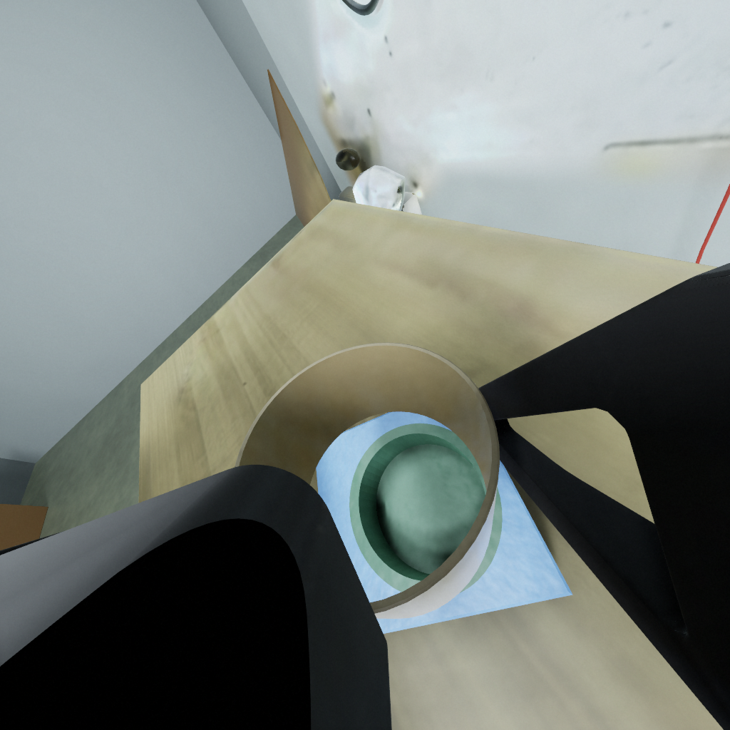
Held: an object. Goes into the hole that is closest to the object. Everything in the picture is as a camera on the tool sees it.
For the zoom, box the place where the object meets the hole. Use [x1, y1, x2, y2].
[300, 380, 650, 730]
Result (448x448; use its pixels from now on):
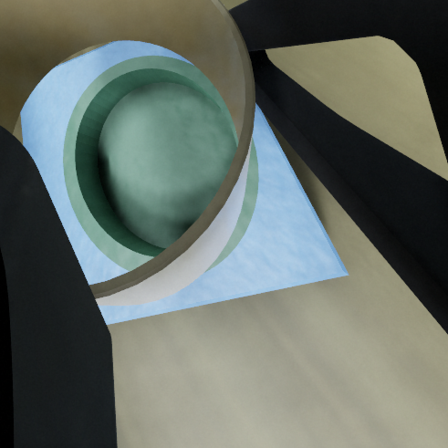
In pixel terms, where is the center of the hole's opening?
(148, 150)
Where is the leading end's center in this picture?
(113, 139)
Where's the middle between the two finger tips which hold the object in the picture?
(87, 90)
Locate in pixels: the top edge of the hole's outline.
(166, 70)
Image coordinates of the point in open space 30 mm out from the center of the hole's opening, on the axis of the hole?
(127, 142)
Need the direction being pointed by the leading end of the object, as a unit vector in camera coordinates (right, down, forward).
[0.30, 0.67, 0.68]
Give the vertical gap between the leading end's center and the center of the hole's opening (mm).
62.6
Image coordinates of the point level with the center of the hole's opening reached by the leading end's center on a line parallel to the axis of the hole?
(163, 157)
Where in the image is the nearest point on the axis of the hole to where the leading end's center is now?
(94, 130)
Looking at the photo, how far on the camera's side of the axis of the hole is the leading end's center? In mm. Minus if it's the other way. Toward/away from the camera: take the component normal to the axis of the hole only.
7.6
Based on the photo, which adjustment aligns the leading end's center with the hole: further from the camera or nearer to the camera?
Further
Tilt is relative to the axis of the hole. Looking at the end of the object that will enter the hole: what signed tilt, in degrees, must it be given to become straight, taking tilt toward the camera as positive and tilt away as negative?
4°
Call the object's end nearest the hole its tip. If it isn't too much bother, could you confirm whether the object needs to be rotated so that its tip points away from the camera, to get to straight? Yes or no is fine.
No
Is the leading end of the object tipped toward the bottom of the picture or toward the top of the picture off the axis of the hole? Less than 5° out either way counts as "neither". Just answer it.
Down
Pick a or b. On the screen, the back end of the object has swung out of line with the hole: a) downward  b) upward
b
